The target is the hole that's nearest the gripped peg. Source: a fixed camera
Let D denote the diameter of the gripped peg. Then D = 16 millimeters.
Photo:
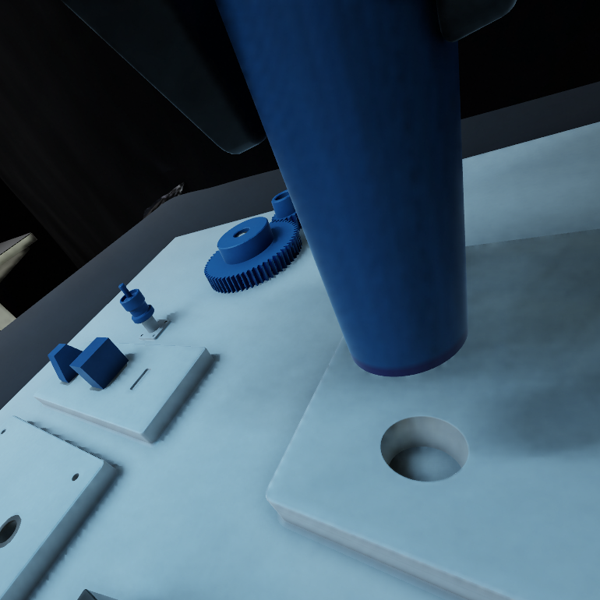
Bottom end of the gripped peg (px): (404, 338)
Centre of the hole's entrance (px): (421, 446)
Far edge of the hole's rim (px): (418, 416)
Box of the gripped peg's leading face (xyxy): [350, 303, 468, 378]
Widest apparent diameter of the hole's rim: 87 px
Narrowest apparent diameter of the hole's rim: 64 px
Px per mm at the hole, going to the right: 5.1
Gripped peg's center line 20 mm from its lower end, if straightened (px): (390, 206)
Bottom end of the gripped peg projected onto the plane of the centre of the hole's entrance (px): (415, 452)
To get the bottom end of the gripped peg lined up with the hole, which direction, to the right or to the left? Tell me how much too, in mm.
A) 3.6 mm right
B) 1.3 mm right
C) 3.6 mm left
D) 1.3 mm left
B
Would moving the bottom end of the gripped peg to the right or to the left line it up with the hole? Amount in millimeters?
1.3 mm right
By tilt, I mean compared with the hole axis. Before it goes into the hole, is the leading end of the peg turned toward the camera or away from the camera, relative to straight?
away
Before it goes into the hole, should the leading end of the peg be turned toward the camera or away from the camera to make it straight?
toward
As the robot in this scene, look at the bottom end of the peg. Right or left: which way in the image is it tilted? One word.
right
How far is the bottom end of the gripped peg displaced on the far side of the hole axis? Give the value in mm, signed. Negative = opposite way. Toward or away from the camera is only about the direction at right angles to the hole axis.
-1.6
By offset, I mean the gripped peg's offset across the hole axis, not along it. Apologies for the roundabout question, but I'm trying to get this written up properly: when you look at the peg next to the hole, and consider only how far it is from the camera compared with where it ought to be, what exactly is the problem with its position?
It's too close to the camera
